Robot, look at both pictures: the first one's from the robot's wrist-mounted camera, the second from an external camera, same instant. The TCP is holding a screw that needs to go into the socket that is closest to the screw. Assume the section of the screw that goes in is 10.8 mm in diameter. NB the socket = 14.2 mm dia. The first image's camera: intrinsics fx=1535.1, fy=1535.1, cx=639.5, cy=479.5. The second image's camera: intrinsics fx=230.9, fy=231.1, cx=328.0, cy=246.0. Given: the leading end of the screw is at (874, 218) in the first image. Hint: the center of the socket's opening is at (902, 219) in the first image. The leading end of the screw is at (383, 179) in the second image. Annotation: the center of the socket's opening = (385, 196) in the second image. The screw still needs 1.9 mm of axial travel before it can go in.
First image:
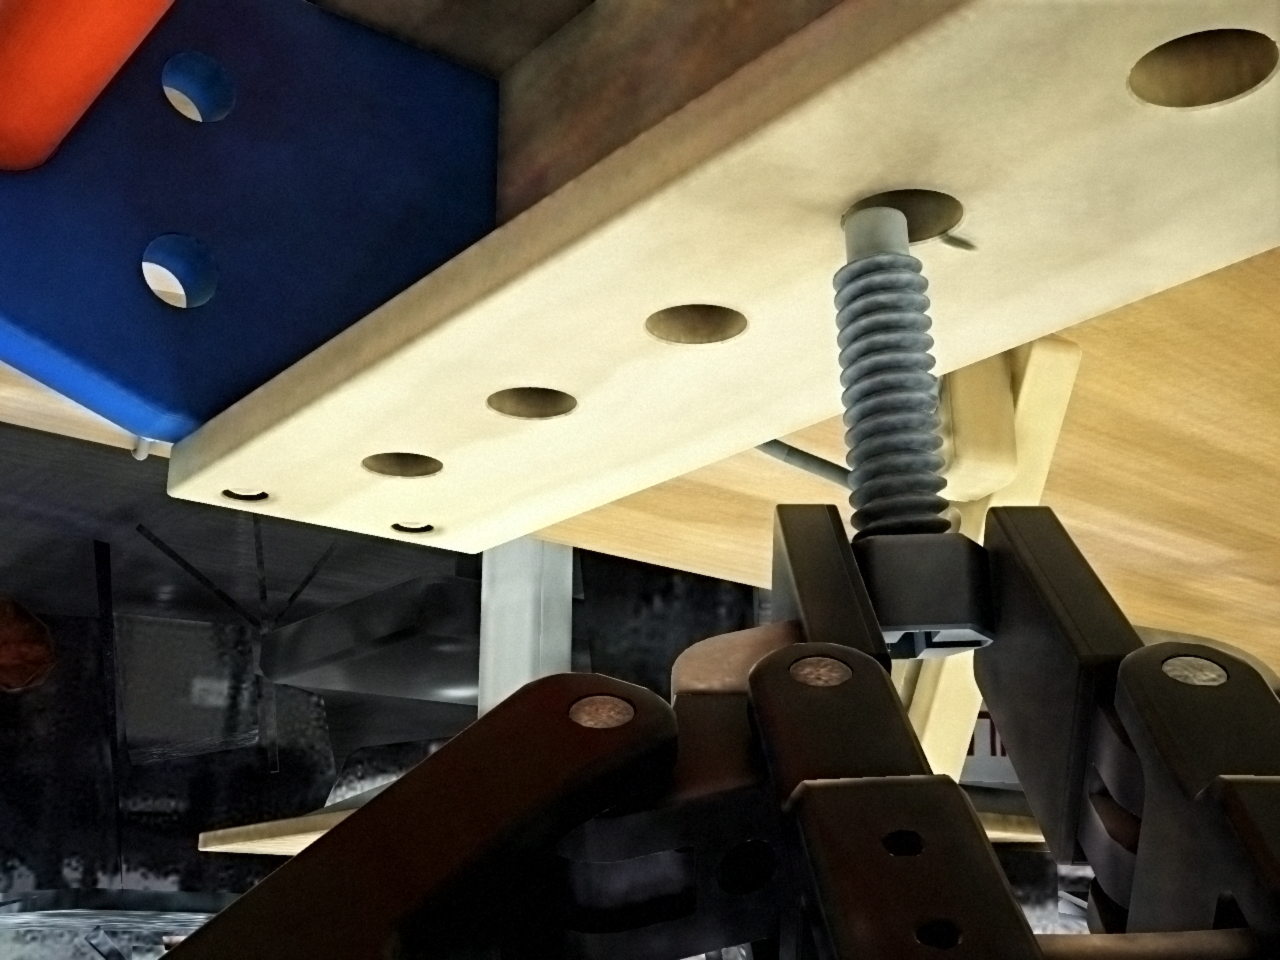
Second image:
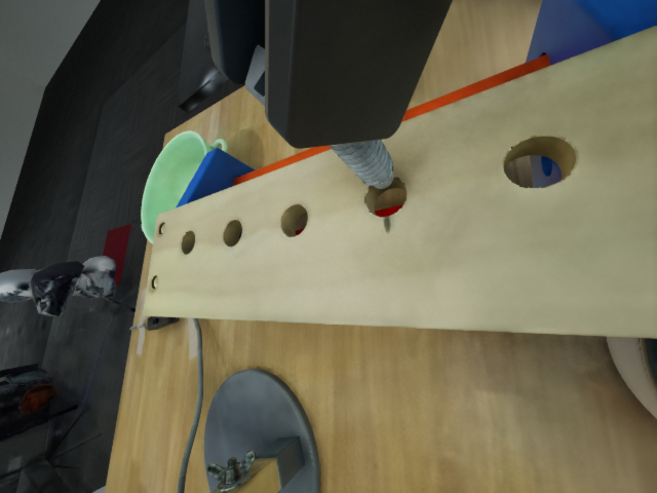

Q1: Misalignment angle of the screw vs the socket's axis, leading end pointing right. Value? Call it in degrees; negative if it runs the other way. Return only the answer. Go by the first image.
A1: -1
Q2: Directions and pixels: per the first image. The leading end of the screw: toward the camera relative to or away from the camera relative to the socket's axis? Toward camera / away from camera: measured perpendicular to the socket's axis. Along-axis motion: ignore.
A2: toward
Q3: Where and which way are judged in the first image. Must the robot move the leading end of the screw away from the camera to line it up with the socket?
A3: yes
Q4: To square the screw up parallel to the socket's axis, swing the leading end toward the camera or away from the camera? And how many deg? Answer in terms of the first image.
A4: away, 1°
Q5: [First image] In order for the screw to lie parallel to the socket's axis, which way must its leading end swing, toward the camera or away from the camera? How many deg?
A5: away, 1°
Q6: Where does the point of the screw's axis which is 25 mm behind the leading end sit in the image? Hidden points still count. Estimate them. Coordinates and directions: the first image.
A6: (891, 417)
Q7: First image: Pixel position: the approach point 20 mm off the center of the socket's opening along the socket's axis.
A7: (912, 372)
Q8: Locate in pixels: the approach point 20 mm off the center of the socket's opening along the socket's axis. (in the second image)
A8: (363, 170)
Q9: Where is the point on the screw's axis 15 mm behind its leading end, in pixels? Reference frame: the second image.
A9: (368, 158)
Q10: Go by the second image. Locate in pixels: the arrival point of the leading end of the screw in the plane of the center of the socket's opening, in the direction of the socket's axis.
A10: (385, 181)
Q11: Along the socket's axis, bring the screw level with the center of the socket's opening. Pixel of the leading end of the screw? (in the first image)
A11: (874, 204)
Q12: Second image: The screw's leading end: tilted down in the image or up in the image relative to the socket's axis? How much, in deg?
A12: up, 2°
